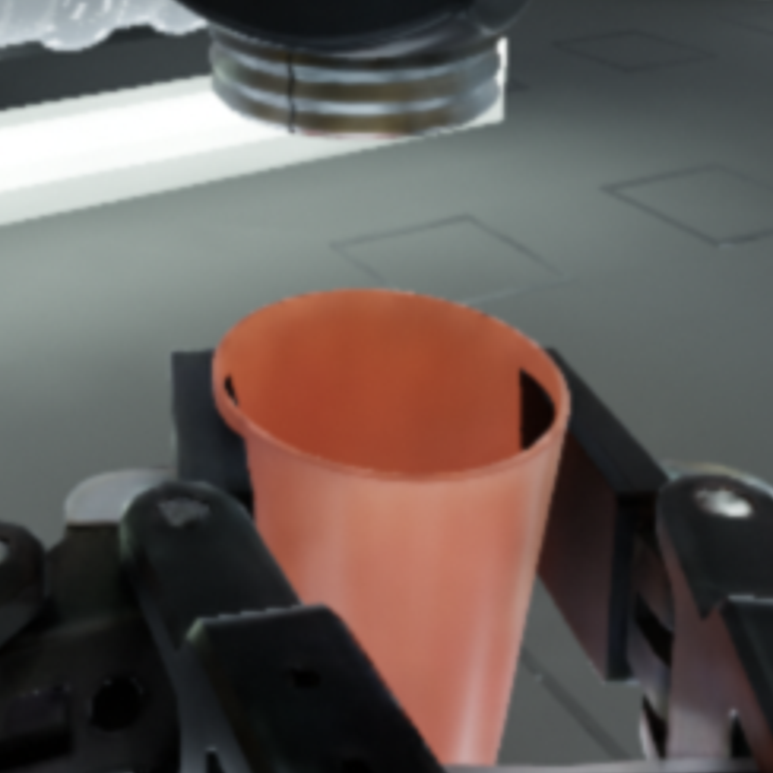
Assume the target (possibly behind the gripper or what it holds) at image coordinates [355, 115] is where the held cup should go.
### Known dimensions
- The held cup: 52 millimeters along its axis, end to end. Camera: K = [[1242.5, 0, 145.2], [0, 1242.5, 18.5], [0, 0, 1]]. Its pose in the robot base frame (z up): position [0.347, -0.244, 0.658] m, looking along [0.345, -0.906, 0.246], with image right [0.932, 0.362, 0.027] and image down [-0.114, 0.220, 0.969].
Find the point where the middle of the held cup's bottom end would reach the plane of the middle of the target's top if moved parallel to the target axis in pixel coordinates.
(393, 111)

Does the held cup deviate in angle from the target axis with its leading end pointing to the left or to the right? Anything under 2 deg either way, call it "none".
none

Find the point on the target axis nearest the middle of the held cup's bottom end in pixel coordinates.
(351, 373)

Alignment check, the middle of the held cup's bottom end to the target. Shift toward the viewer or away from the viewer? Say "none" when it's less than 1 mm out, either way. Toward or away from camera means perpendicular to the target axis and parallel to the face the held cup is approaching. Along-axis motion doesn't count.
toward

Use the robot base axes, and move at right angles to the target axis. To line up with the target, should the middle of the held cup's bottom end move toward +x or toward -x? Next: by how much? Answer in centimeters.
-x, 0.44 cm

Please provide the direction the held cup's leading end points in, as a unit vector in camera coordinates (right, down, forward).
[-0.01, -0.97, -0.25]

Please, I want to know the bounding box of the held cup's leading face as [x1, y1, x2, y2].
[212, 286, 569, 473]

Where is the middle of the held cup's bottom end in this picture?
(387, 367)

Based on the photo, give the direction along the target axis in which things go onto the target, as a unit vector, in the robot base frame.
[0.00, 0.00, -1.00]

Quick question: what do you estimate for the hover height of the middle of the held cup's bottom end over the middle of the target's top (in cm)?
3.12 cm

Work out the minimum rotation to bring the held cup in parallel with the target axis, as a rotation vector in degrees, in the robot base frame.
[-1, 1, 0]
